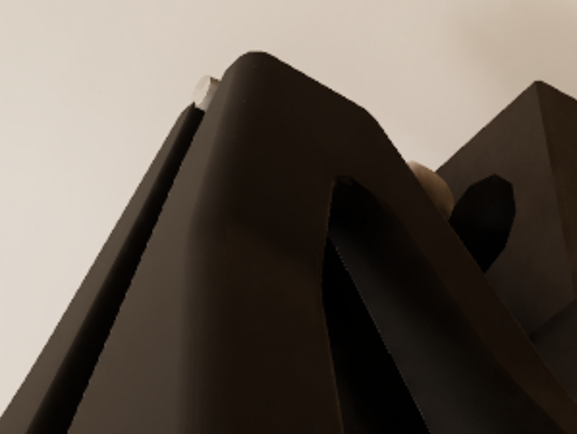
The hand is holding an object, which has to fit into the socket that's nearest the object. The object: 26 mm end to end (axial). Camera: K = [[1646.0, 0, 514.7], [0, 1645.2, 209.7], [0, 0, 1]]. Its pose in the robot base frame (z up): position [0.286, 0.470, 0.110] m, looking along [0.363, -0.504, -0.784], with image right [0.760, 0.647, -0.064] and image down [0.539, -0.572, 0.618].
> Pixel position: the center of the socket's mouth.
(476, 230)

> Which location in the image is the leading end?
(440, 212)

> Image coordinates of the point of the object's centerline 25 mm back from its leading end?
(212, 101)

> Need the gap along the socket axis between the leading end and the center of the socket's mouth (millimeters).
2.5 mm

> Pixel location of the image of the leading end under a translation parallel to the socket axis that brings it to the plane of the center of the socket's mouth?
(461, 221)

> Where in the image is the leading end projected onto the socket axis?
(455, 220)

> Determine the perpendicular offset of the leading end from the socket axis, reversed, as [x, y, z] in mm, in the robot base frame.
[0.6, 1.7, 2.3]

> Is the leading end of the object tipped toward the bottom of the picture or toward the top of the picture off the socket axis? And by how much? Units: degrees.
down, 1°

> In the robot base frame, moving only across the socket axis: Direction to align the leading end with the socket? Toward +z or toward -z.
+z

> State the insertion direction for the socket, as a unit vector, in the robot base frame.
[0.97, 0.00, -0.26]

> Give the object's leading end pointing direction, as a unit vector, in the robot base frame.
[0.97, 0.00, -0.24]

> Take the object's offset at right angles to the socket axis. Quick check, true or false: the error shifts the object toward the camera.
False

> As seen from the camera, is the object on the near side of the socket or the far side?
far
